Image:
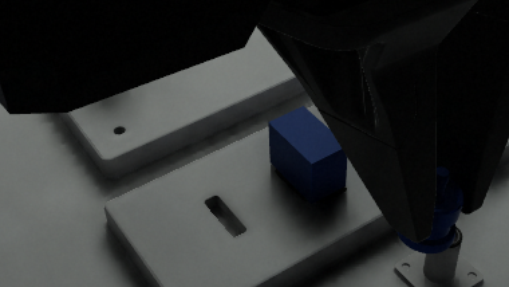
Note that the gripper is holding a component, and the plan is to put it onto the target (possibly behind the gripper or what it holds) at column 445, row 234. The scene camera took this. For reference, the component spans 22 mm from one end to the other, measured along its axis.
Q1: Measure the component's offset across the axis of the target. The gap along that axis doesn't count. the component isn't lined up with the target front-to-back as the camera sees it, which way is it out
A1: forward, toward the camera
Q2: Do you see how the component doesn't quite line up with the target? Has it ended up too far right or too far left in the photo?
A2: It's ended up too far left.
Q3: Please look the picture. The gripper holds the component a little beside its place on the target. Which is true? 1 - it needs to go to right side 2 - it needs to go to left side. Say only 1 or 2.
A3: 1
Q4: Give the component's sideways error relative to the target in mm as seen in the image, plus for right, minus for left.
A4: -5.2 mm
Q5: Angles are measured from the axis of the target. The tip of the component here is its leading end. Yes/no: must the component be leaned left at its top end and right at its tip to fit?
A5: yes
